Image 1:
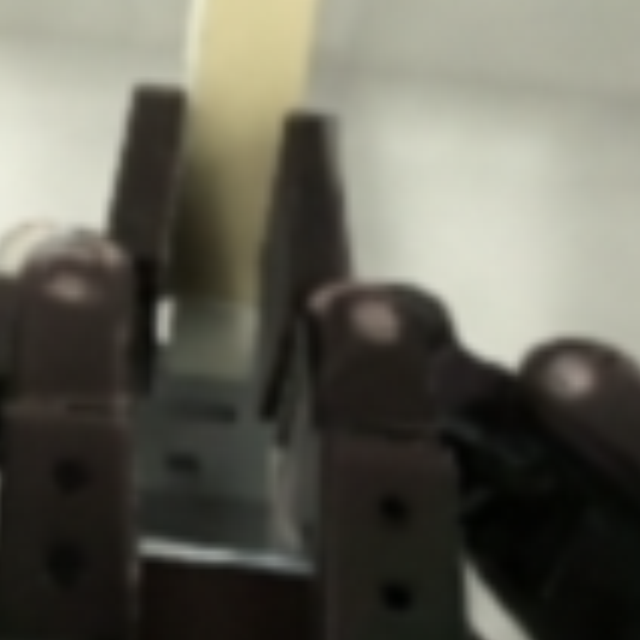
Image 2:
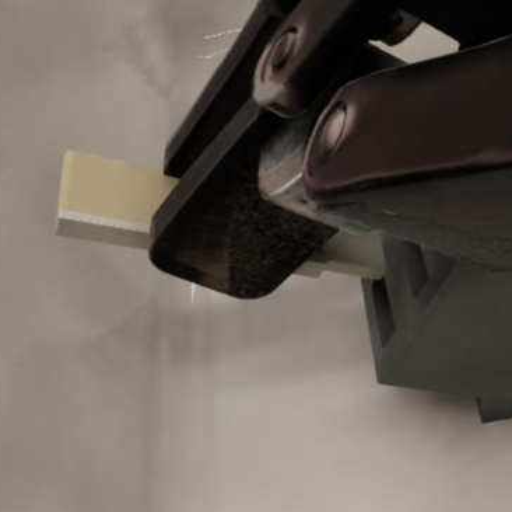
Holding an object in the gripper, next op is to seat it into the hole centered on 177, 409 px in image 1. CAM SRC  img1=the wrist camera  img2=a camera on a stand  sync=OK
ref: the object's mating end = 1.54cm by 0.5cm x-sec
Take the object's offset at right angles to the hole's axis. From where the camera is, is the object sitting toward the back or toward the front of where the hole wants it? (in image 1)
back
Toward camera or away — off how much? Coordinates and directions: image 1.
4.0 mm away from the camera.
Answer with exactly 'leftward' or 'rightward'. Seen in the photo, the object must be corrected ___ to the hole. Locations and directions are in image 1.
leftward
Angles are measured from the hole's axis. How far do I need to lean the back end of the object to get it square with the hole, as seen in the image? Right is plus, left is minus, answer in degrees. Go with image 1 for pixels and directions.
2°
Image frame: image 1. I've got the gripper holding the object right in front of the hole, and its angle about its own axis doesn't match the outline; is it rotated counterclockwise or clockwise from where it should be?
It's rotated 4° clockwise from where it should be.
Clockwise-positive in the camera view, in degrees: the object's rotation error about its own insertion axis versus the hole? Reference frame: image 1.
4°
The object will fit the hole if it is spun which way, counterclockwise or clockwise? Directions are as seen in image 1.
counterclockwise
